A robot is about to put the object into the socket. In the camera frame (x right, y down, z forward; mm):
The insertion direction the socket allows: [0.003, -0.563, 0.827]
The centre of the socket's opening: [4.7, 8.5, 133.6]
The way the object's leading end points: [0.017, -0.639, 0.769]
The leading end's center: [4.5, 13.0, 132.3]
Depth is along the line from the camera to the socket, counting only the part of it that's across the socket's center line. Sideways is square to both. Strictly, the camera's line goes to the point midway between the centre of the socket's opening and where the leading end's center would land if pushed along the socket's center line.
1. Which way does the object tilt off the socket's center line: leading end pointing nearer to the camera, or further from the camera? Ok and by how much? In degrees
nearer, 5°
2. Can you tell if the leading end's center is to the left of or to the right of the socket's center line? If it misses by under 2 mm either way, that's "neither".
neither
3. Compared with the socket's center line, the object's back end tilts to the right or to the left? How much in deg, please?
left, 1°
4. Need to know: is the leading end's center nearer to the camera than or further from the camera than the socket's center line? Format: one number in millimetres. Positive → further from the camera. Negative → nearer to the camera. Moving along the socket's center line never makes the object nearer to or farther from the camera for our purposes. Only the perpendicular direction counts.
3.0
